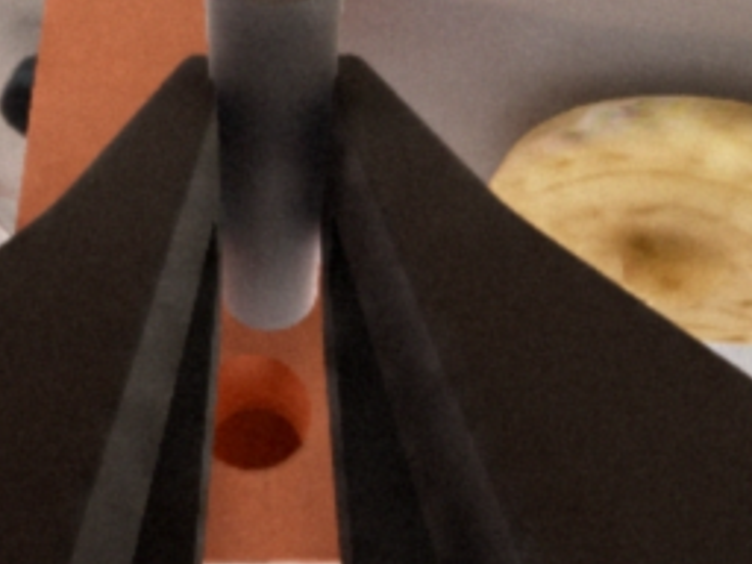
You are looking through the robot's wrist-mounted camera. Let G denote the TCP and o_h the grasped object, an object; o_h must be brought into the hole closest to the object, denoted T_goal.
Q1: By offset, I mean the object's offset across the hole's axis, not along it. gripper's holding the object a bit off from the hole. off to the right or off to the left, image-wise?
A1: to the right
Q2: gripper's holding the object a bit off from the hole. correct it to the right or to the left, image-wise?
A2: to the left
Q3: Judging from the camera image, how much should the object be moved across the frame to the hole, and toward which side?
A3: 2.3 mm toward the left
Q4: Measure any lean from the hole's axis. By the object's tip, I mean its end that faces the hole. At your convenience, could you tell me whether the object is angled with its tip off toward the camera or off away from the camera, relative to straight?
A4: Toward
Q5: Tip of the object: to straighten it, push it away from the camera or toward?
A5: Away
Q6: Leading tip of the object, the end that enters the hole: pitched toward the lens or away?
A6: Toward the lens
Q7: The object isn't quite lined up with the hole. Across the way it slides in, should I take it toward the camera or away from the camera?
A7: toward
